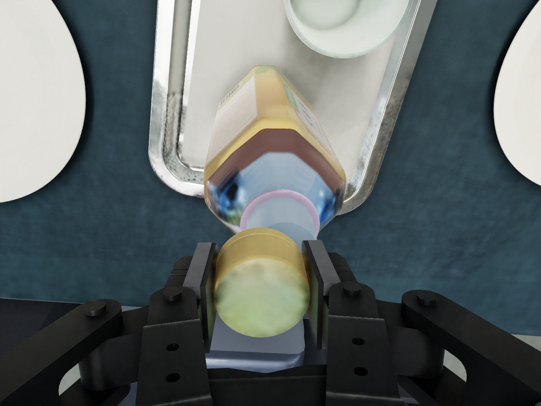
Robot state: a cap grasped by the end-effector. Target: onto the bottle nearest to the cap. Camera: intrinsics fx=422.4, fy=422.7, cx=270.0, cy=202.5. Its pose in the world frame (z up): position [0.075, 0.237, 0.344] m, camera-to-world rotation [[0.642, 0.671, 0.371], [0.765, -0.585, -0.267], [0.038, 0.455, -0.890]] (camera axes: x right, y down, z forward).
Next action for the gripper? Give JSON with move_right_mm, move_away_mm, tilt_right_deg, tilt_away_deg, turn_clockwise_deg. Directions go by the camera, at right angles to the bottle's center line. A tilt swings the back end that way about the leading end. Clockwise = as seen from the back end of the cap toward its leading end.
{"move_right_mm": 9.3, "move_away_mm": -0.1, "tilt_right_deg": -1, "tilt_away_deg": 5, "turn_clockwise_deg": 0}
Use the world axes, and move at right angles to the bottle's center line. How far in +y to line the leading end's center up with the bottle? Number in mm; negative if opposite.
7.5
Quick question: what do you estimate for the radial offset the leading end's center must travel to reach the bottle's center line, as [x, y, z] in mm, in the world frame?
[5.5, 7.5, 0.0]
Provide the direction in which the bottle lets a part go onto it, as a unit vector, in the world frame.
[0.00, 0.00, -1.00]
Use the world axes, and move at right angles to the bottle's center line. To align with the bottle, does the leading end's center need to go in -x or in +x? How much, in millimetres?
5.5 mm +x
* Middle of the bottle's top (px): (283, 252)
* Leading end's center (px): (259, 266)
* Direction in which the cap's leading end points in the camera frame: [-0.05, -0.38, 0.93]
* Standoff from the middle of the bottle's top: 7.7 mm
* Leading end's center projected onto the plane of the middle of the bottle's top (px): (259, 254)
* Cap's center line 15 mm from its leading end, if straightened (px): (260, 292)
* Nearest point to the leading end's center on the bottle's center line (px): (285, 264)
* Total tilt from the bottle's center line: 5°
